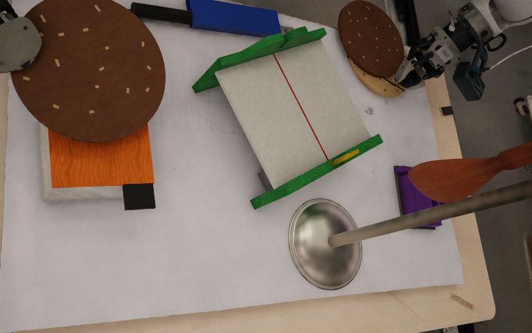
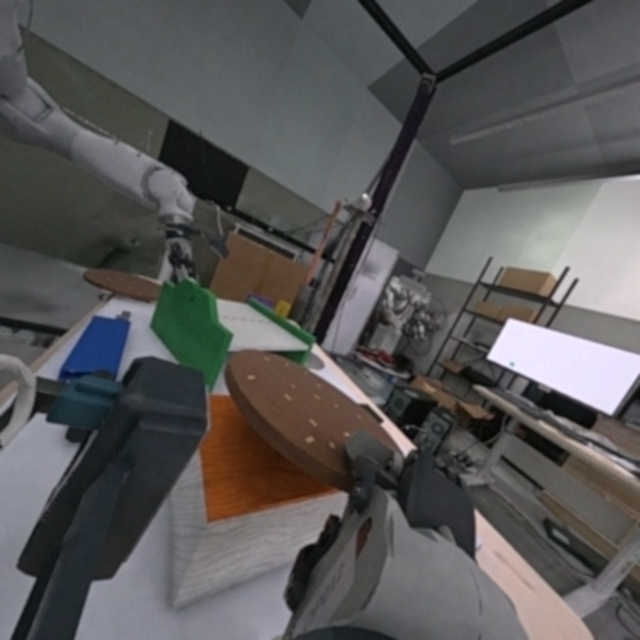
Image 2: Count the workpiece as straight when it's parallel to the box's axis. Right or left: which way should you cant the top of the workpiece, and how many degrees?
Left, 7 degrees
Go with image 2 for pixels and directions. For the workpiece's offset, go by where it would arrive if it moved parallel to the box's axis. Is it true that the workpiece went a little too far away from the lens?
No
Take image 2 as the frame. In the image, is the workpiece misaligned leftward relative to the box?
Yes
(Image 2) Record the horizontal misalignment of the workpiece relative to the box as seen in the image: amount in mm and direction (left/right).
7 mm left
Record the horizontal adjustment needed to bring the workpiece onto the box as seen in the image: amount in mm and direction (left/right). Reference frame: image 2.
7 mm right
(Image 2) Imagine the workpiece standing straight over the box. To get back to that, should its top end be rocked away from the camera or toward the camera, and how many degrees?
Toward the camera, 9 degrees.
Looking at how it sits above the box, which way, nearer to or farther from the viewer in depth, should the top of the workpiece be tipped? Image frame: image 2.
Toward the viewer
